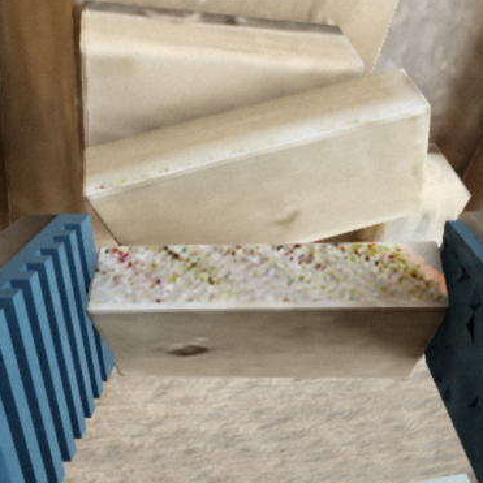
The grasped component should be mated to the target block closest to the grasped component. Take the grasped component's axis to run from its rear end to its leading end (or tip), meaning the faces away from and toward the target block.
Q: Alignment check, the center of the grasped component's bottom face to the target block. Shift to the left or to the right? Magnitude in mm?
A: right, 5 mm
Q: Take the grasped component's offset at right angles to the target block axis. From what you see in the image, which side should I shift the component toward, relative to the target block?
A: The right
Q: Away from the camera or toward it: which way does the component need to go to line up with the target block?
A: toward
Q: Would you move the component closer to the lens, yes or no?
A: Yes
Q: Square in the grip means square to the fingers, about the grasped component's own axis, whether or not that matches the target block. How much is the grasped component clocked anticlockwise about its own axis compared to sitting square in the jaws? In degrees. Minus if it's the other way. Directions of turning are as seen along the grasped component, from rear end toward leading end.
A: 1
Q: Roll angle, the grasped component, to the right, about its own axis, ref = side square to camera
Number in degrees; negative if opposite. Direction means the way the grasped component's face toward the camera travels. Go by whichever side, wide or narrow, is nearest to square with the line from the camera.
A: -3
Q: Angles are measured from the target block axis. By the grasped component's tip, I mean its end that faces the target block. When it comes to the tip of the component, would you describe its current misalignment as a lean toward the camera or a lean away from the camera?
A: Toward
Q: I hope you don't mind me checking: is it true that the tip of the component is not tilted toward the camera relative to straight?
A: No
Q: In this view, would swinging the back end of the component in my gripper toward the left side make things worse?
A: Yes
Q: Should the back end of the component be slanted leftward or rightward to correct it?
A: It should be slanted rightward.
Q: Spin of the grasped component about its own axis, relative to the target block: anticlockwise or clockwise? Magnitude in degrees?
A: clockwise, 7°
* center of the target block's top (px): (270, 205)
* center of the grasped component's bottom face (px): (263, 285)
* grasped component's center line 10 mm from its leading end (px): (262, 345)
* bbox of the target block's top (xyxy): [83, 98, 433, 293]
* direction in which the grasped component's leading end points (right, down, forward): [0.02, -0.86, 0.50]
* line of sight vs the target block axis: 42°
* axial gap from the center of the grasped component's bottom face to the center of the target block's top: 13 mm
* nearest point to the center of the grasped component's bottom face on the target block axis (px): (288, 261)
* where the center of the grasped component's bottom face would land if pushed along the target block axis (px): (248, 229)
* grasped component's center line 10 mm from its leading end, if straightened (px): (277, 337)
